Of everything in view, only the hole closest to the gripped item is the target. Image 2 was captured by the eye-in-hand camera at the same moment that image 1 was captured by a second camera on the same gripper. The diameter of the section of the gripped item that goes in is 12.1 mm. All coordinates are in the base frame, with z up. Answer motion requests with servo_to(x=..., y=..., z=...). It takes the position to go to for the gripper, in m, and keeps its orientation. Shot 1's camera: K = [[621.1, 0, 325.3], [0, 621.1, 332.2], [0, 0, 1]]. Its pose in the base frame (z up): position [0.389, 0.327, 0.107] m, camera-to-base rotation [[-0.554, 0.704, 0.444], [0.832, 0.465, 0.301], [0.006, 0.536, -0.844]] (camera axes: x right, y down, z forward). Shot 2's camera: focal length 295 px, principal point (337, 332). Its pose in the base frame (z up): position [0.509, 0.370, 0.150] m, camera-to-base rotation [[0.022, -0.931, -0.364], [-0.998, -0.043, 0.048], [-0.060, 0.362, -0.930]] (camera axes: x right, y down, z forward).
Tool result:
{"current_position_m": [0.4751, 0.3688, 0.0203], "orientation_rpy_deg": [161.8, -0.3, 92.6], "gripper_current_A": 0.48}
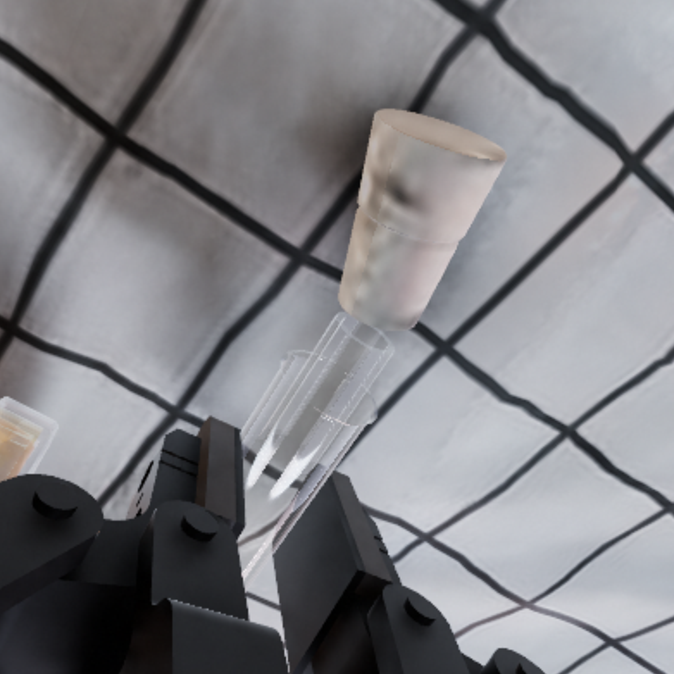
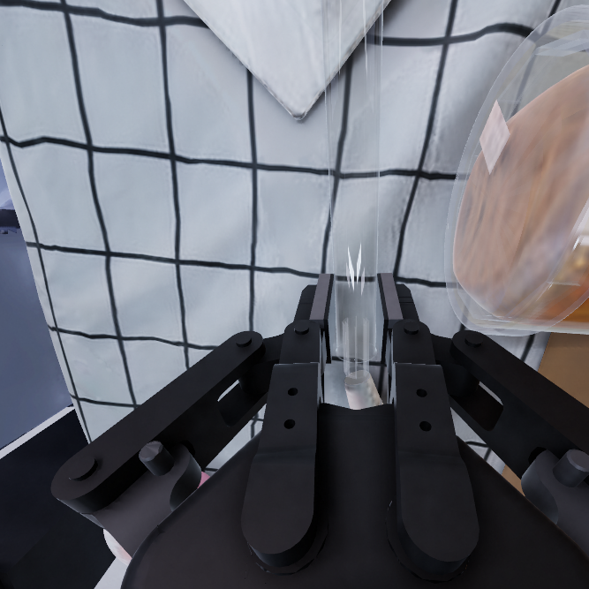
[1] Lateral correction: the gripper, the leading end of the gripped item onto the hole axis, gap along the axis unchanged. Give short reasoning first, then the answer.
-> Now at [0.4751, 0.3688, 0.0203]
Move by [-0.0003, 0.0009, -0.0018]
x: 0.4751 - 0.0003 = 0.4748
y: 0.3688 + 0.0009 = 0.3697
z: 0.0203 - 0.0018 = 0.0185
So: servo_to(x=0.4748, y=0.3697, z=0.0185)

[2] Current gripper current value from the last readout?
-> 0.48 A

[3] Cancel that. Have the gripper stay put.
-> servo_to(x=0.4751, y=0.3688, z=0.0203)
